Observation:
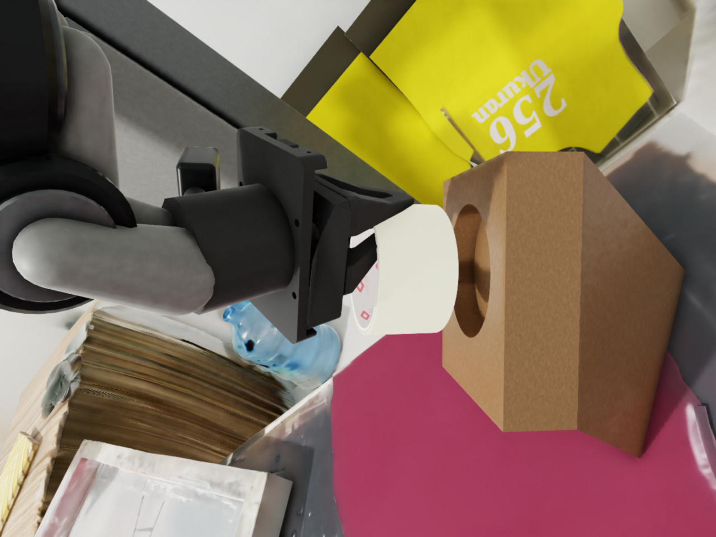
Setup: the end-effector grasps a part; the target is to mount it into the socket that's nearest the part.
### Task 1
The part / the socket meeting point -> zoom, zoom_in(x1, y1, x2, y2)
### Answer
zoom_in(310, 160, 550, 400)
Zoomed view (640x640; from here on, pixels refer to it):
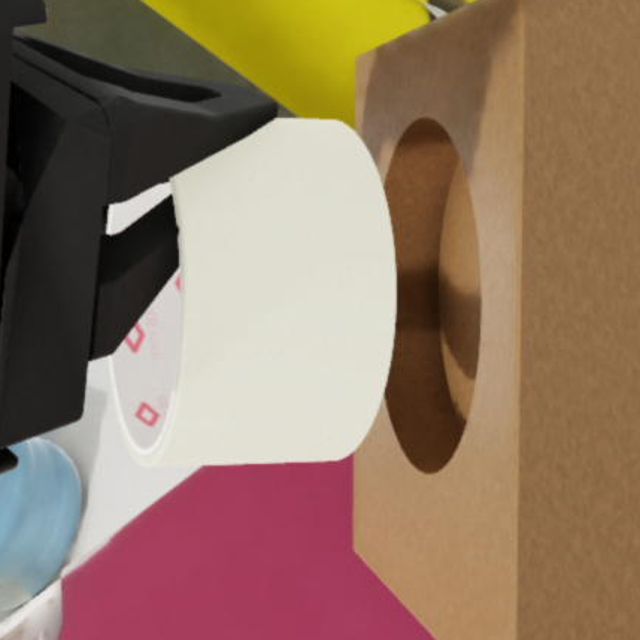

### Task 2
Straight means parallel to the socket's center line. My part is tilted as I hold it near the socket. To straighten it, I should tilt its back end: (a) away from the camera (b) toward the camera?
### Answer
a

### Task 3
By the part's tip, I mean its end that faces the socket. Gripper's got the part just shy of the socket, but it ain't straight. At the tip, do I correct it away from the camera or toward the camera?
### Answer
Toward

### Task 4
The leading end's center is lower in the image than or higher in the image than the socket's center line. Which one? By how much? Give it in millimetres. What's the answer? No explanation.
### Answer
higher, 2 mm
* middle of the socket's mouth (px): (420,295)
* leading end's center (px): (325,290)
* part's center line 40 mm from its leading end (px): (171,290)
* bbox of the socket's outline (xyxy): [373, 118, 481, 473]
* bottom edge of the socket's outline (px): (422,472)
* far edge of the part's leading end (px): (269,291)
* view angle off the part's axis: 69°
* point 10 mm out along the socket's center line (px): (381,296)
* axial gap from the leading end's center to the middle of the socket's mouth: 25 mm
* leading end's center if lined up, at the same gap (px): (324,296)
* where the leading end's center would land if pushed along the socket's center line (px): (421,289)
